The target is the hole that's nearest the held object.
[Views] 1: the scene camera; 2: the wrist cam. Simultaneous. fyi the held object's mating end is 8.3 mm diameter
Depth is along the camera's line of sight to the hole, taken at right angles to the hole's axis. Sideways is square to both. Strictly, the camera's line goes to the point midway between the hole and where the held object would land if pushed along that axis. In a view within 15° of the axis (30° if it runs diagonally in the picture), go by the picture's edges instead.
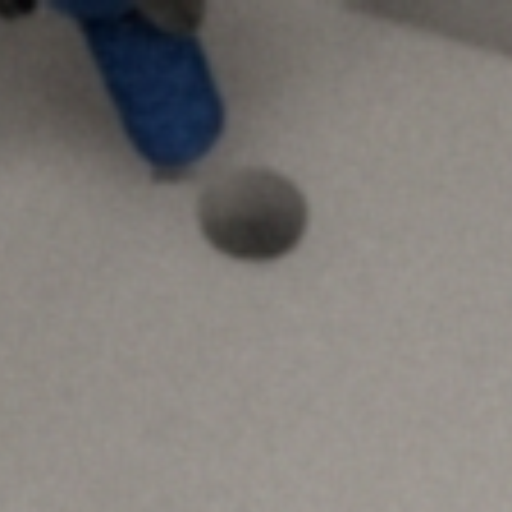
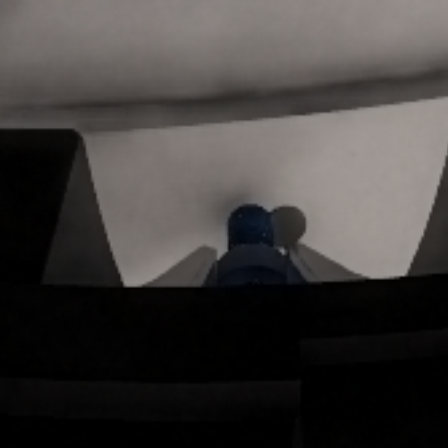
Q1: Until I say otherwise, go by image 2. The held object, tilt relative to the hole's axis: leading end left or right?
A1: right
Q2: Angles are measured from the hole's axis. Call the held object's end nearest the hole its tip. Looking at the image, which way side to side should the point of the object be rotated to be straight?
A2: Left
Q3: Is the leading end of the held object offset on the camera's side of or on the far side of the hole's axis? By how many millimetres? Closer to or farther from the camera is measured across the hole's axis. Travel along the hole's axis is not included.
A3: camera's side, 7 mm
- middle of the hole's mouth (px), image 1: [252, 212]
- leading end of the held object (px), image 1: [177, 125]
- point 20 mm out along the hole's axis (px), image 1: [255, 65]
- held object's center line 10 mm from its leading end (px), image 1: [143, 44]
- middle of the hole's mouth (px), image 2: [283, 227]
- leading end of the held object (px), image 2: [249, 222]
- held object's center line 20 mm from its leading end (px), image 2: [252, 274]
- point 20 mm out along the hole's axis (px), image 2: [321, 274]
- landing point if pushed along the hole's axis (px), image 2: [244, 215]
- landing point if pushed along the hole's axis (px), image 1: [178, 150]
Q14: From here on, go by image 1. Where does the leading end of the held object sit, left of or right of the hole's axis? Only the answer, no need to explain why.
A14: left
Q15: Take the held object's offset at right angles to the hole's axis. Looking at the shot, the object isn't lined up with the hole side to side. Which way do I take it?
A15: Right
